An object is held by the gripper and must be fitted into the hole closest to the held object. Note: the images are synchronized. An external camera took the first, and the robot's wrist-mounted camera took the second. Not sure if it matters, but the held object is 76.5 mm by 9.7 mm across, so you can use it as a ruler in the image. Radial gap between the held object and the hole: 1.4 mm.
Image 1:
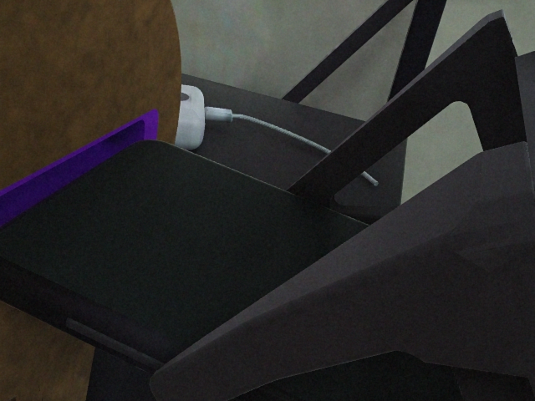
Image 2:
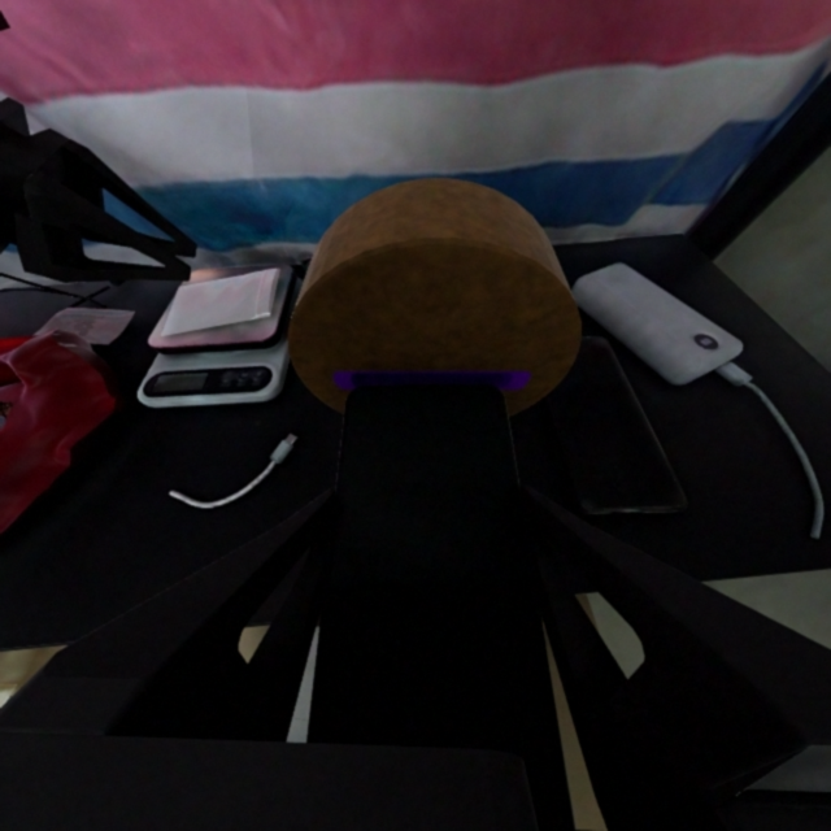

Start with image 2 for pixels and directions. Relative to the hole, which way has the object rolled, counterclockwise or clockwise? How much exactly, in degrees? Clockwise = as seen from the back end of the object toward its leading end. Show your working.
Across its leading end, its midline runs from (357, 388) to (492, 385)
Matched to the hole, that would run from (356, 388) to (492, 386)
So it's rolled about 0°
Answer: 0°
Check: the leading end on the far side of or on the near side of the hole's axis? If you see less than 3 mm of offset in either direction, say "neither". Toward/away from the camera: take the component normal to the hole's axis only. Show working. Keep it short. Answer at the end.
Image 2: leading end at (424, 387), hole at (430, 381)
Image 1: leading end at (69, 191), hole at (66, 181)
Let g be the gap along the axis, d the offset away from image 2's camera, and s the offset to the right in image 2
s ≈ -3.0 mm
In image 2 it looks 2.9 mm out along the axis: 0.81 g + 0.58 d + 0.01 s = 2.9
In image 1 it looks 2.2 mm across the axis (down is positive): 0.8 d - 0.6 s = 2.2
Solving: g = 3.3 mm, d = 0.5 mm
Answer: neither
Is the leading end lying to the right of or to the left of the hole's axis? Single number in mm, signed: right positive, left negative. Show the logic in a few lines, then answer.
Leading end at (424, 387), hole at (430, 381)
Gap along the axis ≈ 3.2 mm
Pushed straight in, it lands at (424, 381)
Its miss has a component of 5.9 px left
Scale that way ≈ 2.0 px/mm
Offset = 5.9 / 2.0 = 3.0 mm
Answer: -3.0
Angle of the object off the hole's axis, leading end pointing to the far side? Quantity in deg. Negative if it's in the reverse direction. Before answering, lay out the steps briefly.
If it were straight, the object would be seen about 56° from end-on
It's seen about 61° from end-on
Its back end leans 61 - 56 = 5° to the far side, so its leading end points to the near side
Answer: -5
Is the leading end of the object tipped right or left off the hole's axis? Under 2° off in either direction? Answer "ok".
ok
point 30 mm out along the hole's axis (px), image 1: (166, 218)
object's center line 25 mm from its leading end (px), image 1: (154, 228)
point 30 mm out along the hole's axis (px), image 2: (431, 436)
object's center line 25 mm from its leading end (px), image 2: (425, 435)
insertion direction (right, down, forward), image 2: [0.01, -0.89, 0.46]
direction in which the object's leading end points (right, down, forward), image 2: [-0.01, -0.92, 0.39]
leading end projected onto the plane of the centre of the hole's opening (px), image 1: (58, 187)
